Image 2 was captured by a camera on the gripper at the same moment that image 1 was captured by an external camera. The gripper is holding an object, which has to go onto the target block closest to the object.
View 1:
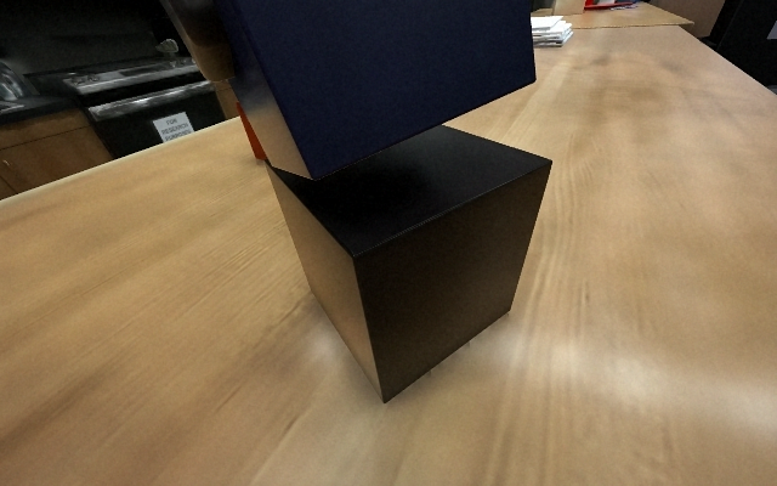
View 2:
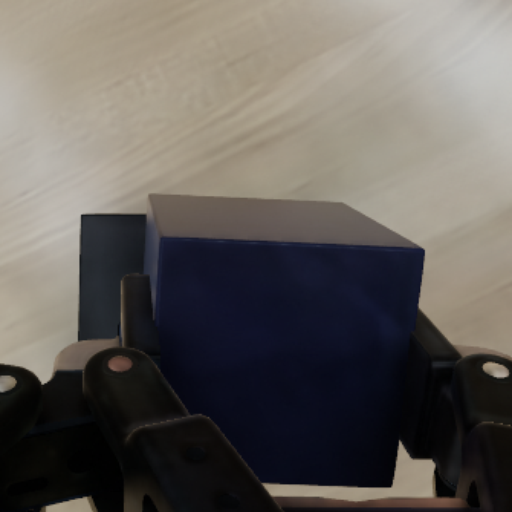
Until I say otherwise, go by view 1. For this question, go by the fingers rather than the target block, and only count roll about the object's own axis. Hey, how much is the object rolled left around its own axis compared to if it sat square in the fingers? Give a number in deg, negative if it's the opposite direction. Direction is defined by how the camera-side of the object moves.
2
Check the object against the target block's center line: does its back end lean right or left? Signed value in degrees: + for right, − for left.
-14
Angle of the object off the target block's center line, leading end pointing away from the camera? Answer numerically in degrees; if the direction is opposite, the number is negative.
-12
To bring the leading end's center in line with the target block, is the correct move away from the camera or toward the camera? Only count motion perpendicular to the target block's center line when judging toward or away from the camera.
Away
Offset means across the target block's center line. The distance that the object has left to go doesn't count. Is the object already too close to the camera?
Yes
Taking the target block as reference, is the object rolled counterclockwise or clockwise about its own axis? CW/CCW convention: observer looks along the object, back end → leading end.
Clockwise
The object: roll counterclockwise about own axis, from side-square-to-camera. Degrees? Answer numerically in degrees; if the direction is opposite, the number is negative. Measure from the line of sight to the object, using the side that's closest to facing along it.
26
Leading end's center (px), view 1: (380, 132)
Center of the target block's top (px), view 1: (394, 158)
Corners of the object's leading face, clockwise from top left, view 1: (272, 167), (409, 111), (538, 81), (314, 182)
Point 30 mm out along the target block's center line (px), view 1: (386, 44)
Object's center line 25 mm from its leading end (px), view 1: (341, 11)
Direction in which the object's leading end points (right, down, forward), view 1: [0.32, 0.84, 0.43]
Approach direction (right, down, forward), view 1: [0.07, 0.77, 0.63]
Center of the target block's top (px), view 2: (195, 331)
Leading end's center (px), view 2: (237, 291)
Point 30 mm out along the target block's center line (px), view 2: (196, 337)
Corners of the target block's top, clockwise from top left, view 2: (78, 212), (315, 213), (318, 457), (74, 449)
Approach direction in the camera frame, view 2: [0.09, 0.09, 0.99]
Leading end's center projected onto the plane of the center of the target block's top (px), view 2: (234, 291)
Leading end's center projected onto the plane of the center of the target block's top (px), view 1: (385, 182)
